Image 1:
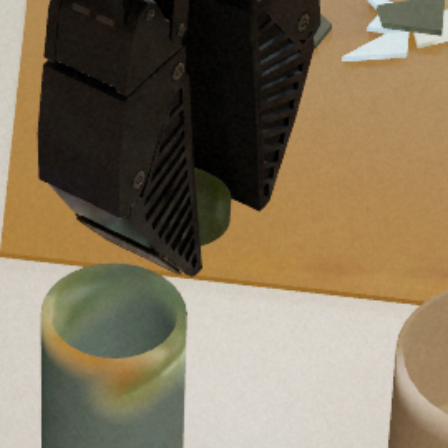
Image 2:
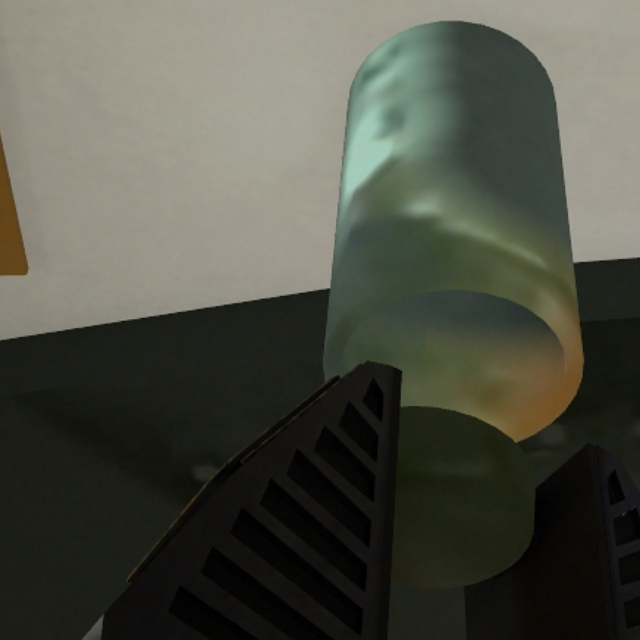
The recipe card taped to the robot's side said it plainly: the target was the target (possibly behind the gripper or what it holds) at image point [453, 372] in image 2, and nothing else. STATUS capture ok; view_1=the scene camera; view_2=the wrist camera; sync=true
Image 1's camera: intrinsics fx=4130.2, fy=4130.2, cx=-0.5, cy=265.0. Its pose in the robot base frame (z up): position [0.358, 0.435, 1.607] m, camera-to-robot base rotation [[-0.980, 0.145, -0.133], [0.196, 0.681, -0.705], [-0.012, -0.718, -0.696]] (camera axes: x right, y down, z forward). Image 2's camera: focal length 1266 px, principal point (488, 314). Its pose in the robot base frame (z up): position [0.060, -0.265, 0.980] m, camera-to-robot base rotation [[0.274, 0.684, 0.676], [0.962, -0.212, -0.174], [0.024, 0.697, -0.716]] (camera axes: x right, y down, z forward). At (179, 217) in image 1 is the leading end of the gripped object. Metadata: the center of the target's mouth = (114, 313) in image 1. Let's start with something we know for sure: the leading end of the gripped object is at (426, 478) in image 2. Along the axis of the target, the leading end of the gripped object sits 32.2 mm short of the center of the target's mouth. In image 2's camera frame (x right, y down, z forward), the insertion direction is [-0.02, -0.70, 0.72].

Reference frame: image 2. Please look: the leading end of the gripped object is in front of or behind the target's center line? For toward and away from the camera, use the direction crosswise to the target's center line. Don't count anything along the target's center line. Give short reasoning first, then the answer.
Image 2: leading end at (426, 478), target at (453, 372)
Image 1: leading end at (179, 217), target at (114, 313)
Let g be the gap along the axis, d the offset away from image 2's camera, and s the offset to the right in image 2
s ≈ -3.5 mm
In image 2 it looks 12.5 mm out along the axis: 0.73 g + 0.68 d + 0.01 s = 12.5
In image 1 it looks 16.2 mm across the axis (right is positive): -1.0 d - 0.08 s = 16.2
Solving: g = 32.0 mm, d = -15.9 mm
Answer: In front

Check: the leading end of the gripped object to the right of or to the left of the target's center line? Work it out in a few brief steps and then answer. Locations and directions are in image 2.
Leading end at (426, 478), target at (453, 372)
Gap along the axis ≈ 32.2 mm
Pushed straight in, it lands at (429, 292)
Its miss has a component of 24.9 px to the left
Scale that way ≈ 7.08 px/mm
Offset = 24.9 / 7.08 = 3.5 mm
Answer: Left

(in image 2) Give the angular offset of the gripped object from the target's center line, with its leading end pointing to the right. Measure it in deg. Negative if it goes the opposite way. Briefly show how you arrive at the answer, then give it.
Leading end at (426, 478)
10 mm back along its center line: (418, 547)
If it were straight, that would be at (425, 548)
The difference has a component of 7.6 px to the left
At about 8.87 px/mm, that's 7.6 / 8.87 = 0.9 mm
Its rear end leans asin(0.9 / 10) = 5° that way, so its leading end points to the right
Answer: 5
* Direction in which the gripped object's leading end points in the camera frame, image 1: [-0.02, 0.77, 0.63]
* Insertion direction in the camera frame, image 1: [0.01, 0.72, 0.70]
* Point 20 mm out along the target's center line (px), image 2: (454, 481)
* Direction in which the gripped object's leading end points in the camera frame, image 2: [0.06, -0.68, 0.73]
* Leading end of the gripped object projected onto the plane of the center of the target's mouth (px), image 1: (176, 307)

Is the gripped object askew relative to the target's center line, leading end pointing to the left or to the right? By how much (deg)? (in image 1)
1° left
